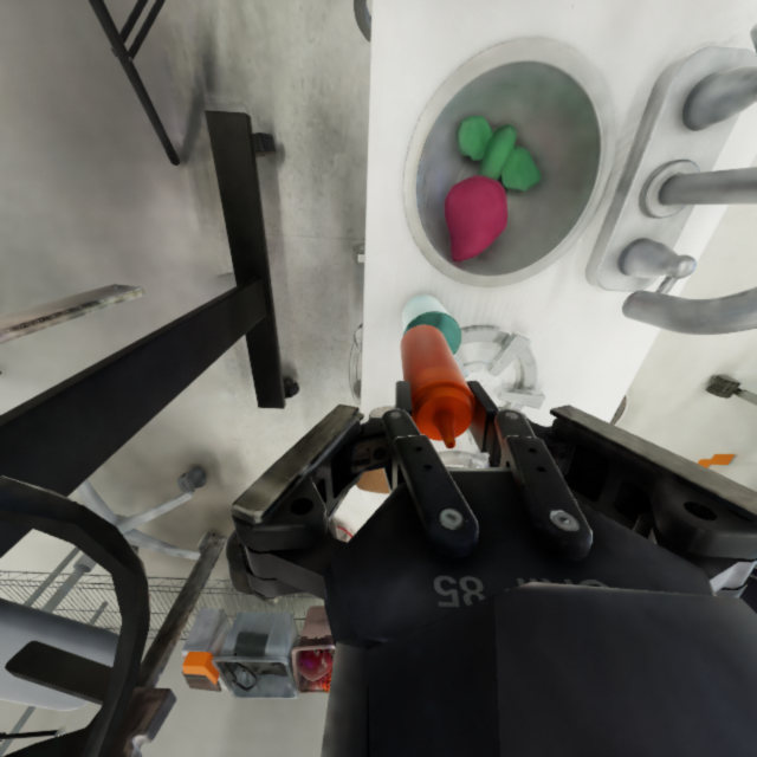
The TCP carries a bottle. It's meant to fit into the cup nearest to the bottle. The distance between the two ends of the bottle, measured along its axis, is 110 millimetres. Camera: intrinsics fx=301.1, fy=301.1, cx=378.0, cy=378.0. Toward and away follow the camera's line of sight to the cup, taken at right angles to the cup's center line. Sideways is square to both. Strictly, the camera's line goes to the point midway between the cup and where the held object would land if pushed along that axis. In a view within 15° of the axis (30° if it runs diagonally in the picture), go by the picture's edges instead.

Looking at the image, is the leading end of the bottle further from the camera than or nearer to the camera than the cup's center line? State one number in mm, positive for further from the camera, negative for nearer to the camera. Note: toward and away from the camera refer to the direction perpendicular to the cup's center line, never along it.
-6
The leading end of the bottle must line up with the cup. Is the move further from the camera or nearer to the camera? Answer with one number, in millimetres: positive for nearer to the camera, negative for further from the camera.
-6
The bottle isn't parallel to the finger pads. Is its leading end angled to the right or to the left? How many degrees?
left, 1°
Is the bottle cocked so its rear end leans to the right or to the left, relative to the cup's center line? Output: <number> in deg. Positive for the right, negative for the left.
0
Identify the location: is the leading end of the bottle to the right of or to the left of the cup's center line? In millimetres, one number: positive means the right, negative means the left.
-8
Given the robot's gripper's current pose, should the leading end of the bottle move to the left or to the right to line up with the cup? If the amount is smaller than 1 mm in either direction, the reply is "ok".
right
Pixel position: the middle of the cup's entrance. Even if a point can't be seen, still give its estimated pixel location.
(432, 340)
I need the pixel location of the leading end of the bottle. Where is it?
(422, 345)
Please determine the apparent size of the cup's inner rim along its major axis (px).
57 px
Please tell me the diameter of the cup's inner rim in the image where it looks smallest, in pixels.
51 px
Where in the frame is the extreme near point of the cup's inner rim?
(423, 314)
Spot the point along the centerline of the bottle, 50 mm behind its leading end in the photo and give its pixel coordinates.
(431, 378)
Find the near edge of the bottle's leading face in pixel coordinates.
(415, 325)
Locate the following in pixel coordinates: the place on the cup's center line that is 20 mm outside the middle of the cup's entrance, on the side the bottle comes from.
(435, 350)
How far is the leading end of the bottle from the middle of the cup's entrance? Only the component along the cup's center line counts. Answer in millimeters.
18 mm
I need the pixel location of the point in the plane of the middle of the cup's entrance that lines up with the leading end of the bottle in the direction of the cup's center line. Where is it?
(419, 336)
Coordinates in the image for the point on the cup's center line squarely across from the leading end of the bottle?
(435, 349)
